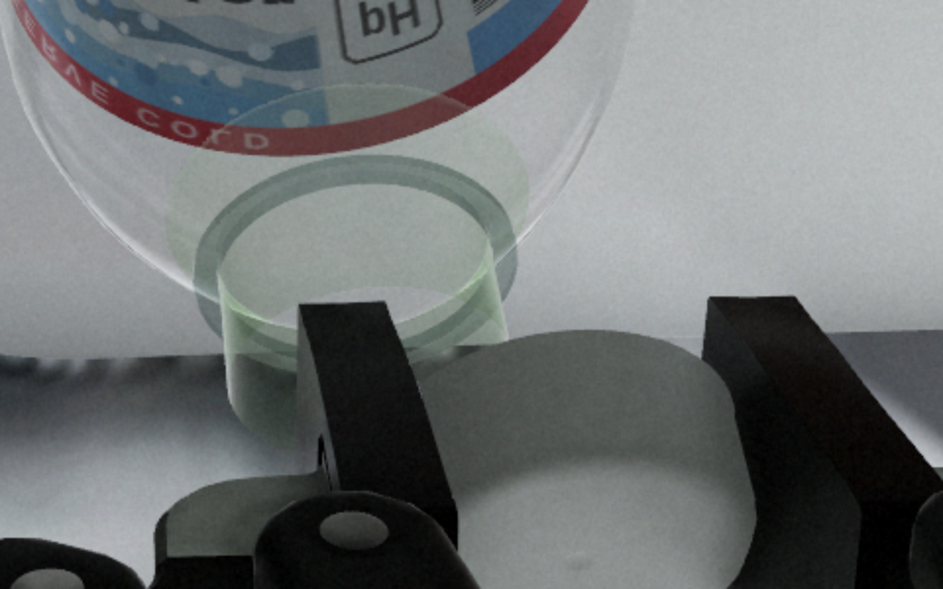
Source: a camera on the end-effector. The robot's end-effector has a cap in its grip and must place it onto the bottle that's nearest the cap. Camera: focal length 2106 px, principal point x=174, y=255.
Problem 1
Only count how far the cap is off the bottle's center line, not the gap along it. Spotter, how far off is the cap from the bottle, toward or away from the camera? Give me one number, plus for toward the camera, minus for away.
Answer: +3.3 mm
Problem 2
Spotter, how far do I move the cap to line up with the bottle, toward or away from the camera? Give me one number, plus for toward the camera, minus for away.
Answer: -3.3 mm
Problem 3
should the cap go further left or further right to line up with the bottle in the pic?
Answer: further left
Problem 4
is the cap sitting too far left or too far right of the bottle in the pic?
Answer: too far right
